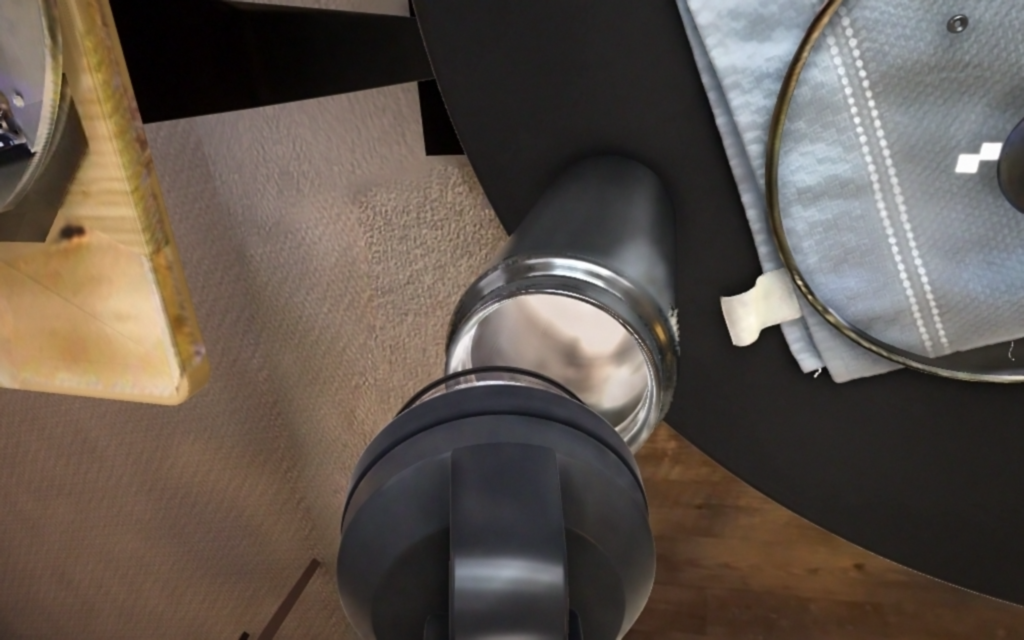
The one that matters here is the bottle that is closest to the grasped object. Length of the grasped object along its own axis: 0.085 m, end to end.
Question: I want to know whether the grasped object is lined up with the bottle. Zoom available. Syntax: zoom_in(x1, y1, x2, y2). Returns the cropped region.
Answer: zoom_in(270, 140, 770, 640)
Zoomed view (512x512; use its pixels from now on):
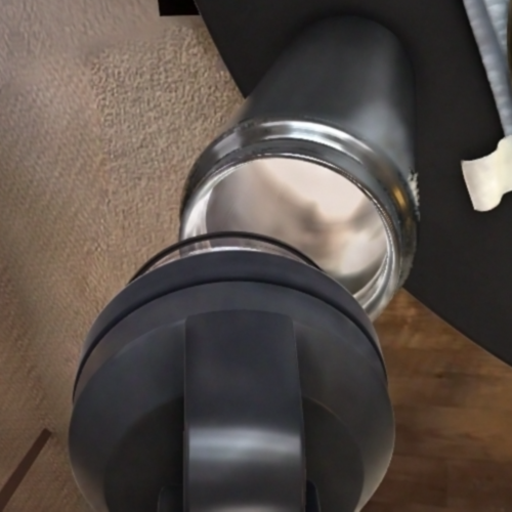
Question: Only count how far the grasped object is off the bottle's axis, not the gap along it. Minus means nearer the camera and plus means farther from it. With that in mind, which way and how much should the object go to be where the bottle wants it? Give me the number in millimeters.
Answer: -11.1 mm
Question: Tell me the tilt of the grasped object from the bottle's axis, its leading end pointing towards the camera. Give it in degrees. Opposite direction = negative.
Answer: -6
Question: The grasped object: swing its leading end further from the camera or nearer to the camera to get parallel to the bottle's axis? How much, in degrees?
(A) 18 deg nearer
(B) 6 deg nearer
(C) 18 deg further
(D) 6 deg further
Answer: B
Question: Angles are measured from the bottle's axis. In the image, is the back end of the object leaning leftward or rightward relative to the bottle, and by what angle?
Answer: Rightward, 14°
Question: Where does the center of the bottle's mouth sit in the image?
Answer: (285, 257)
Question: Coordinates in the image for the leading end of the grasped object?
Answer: (229, 331)
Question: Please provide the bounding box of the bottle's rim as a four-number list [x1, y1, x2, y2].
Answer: [183, 159, 394, 344]
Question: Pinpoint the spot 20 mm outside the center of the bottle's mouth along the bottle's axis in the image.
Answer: (274, 290)
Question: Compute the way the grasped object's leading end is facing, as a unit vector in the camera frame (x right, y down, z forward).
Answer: [-0.05, -0.38, 0.92]
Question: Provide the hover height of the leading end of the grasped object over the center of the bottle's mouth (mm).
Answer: 31.5 mm
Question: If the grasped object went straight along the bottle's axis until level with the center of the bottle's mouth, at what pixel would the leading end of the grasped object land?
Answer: (252, 275)
